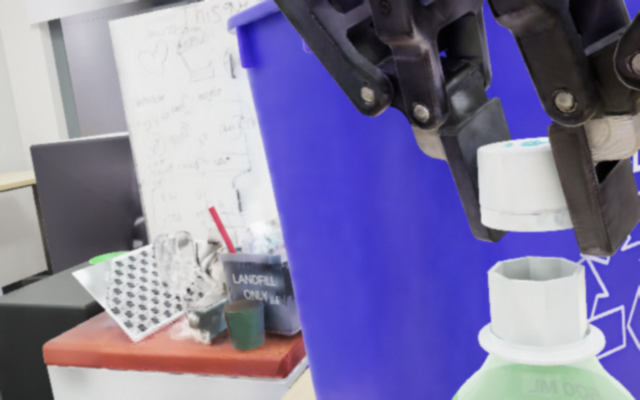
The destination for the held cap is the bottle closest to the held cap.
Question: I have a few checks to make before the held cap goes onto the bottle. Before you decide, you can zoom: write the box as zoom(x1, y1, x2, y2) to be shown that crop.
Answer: zoom(410, 130, 640, 360)
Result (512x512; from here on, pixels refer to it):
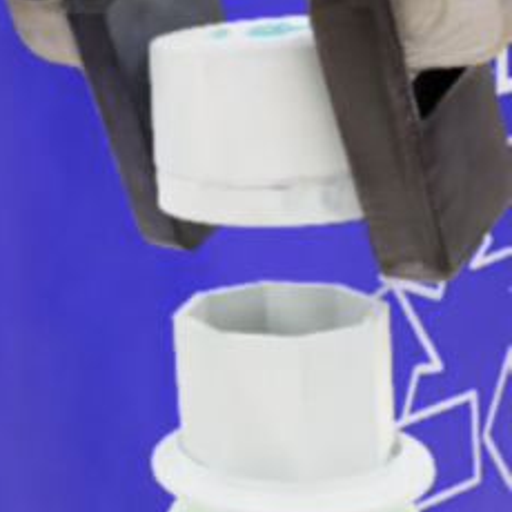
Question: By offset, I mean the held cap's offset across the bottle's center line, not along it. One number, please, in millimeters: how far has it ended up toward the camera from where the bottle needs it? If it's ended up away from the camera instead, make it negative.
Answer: -6.0 mm
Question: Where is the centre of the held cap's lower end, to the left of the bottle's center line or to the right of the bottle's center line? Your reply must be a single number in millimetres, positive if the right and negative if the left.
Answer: +1.3
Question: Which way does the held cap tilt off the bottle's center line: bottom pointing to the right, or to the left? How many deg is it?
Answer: 0°
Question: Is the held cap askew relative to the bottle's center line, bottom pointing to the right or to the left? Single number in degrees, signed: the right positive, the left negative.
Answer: 0
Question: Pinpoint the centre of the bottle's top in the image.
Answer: (279, 309)
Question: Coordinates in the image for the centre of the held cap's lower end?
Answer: (285, 198)
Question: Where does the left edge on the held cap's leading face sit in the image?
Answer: (159, 204)
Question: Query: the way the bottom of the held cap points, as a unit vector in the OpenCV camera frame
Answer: [0.12, 0.98, 0.16]
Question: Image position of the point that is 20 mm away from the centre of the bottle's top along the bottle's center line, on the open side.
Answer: (270, 144)
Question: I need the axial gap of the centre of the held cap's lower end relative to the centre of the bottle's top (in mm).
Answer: 12.1 mm
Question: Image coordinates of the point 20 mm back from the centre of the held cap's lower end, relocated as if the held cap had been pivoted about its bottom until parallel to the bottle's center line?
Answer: (276, 35)
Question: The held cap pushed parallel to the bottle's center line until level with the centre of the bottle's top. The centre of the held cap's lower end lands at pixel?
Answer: (290, 294)
